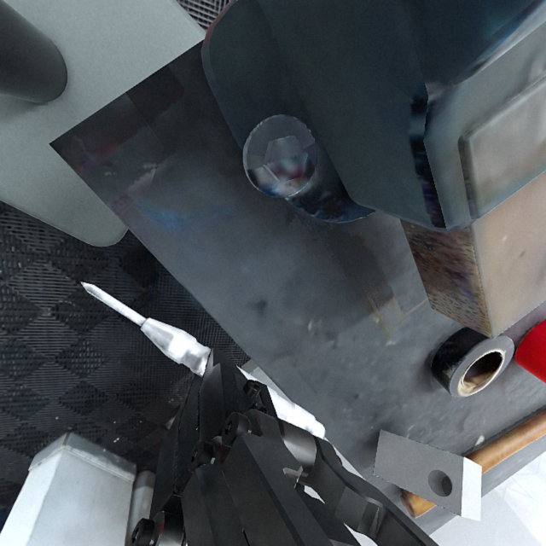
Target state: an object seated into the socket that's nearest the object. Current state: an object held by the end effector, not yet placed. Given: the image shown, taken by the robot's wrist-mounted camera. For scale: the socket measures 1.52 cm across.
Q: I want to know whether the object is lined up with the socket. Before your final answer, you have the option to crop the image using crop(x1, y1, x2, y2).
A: crop(250, 316, 480, 546)
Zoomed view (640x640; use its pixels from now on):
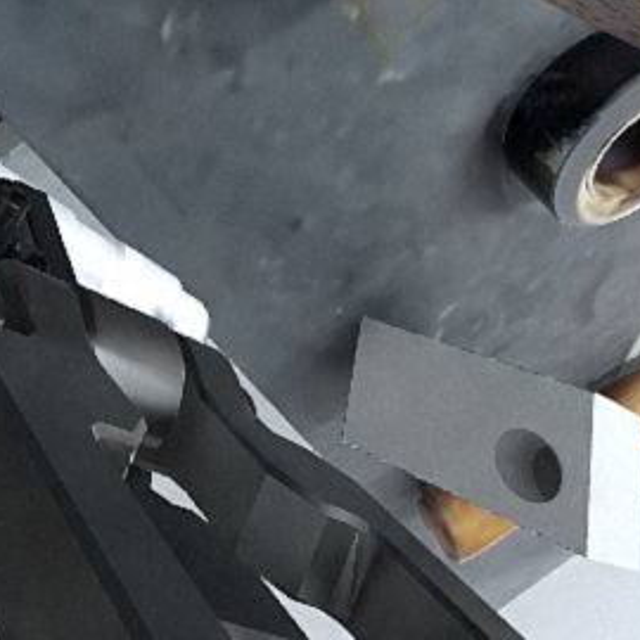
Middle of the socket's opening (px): [527, 464]
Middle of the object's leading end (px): [195, 336]
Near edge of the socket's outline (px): [562, 477]
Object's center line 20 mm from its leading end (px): [100, 274]
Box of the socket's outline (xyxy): [494, 428, 562, 503]
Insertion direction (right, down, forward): [0.69, 0.52, 0.50]
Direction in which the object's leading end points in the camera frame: [0.81, 0.57, 0.10]
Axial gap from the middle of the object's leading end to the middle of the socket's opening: 129.9 mm
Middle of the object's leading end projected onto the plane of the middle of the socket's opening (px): [505, 452]
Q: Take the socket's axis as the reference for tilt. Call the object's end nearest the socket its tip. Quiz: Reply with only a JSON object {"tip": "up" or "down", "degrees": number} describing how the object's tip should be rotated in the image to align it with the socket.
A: {"tip": "up", "degrees": 10}
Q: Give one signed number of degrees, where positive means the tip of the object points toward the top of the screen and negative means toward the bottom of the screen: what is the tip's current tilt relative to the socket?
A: -10
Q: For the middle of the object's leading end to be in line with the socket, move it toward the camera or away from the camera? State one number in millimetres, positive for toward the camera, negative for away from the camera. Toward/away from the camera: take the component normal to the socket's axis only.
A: 5.1
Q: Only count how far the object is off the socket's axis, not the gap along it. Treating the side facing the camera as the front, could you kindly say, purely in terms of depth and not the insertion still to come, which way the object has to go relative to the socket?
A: Toward the front
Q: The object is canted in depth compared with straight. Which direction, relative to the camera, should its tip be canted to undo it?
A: Away from the camera
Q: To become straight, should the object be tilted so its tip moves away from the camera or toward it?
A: It should be tilted so its tip moves away from the camera.
